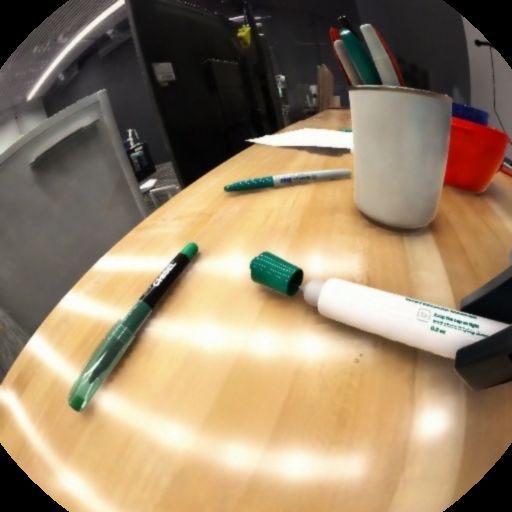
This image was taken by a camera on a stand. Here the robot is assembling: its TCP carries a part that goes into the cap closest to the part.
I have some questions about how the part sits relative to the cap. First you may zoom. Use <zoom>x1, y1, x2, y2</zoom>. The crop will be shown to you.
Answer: <zoom>280, 220, 420, 360</zoom>
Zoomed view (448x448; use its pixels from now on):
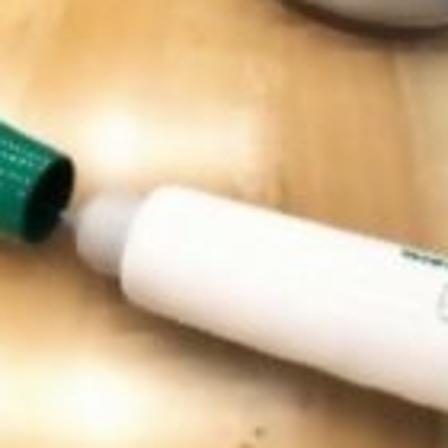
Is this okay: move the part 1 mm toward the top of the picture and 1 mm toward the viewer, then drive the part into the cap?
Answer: Not yet. Swing the part's tail end 6° toward the bottom of the picture and 7° away from the viewer, pivoting on its leading end. Then make that move, and guide it straight in.
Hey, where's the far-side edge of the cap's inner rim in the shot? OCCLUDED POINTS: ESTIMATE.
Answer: (65, 209)
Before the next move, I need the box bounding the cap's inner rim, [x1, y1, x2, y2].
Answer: [23, 159, 73, 242]
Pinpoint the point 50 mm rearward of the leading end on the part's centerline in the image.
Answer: (384, 315)
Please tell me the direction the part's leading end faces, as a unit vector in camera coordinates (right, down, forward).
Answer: [-0.70, -0.19, 0.69]
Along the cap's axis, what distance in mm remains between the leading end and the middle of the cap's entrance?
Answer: 2 mm
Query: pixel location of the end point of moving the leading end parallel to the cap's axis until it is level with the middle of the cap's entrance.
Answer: (50, 209)
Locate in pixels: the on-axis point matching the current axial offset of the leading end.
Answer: (61, 206)
